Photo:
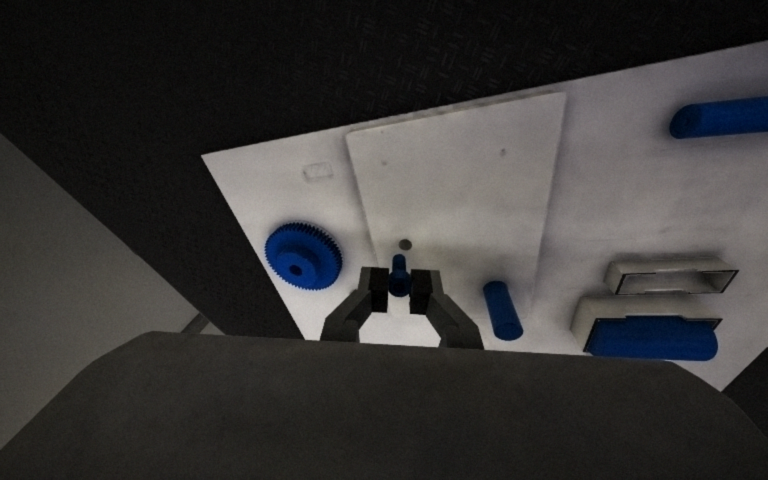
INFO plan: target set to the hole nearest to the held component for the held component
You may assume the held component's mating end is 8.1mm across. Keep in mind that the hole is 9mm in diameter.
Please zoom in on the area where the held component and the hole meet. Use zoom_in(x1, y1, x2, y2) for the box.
zoom_in(380, 220, 480, 320)
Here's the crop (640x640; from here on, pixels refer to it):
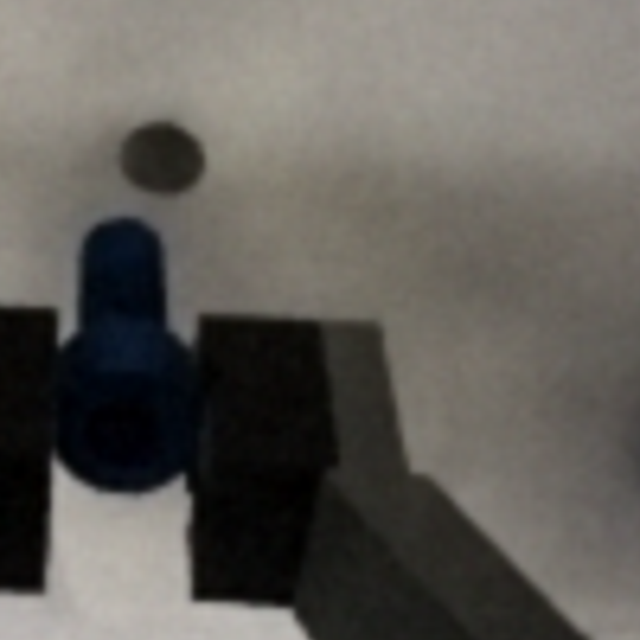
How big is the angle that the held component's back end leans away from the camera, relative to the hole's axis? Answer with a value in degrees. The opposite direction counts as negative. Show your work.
Leading end at (121, 253)
20 mm back along its center line: (124, 375)
If it were straight, that would be at (96, 392)
The difference has a component of 20.1 px towards the camera
At about 8.64 px/mm, that's 20.1 / 8.64 = 2.3 mm
Its back end leans asin(2.3 / 20) = 7° that way, so its leading end points away from the camera
So: -7
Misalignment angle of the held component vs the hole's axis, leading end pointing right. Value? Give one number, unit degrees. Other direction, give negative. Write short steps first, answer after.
Leading end at (121, 253)
20 mm back along its center line: (124, 375)
If it were straight, that would be at (96, 392)
The difference has a component of 25.0 px right
At about 11.66 px/mm, that's 25.0 / 11.66 = 2.1 mm
Its back end leans asin(2.1 / 20) = 6° that way, so its leading end points left
So: -6
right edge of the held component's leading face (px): (163, 258)
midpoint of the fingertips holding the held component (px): (124, 349)
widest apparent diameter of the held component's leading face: 83 px
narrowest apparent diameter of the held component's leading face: 71 px
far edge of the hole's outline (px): (155, 194)
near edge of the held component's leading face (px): (127, 216)
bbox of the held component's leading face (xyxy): [80, 217, 163, 288]
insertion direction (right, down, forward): [0.16, -0.54, 0.83]
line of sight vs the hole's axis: 34 degrees
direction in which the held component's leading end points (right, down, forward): [0.04, -0.45, 0.89]
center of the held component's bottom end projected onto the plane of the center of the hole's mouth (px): (138, 160)
